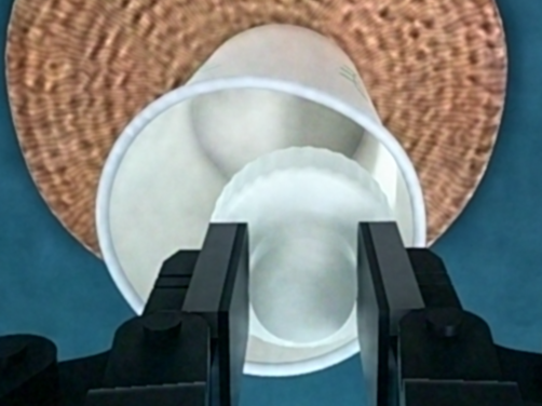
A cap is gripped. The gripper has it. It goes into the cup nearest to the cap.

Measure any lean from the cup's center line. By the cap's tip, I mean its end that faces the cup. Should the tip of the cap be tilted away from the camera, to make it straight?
No
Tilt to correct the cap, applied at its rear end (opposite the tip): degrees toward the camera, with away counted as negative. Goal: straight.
-7°
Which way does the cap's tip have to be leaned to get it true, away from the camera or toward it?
Toward
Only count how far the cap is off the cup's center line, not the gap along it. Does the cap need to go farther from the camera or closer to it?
Farther from the camera, by 5 mm.
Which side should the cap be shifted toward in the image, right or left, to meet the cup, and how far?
Left, 9 mm
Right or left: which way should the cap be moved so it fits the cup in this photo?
left
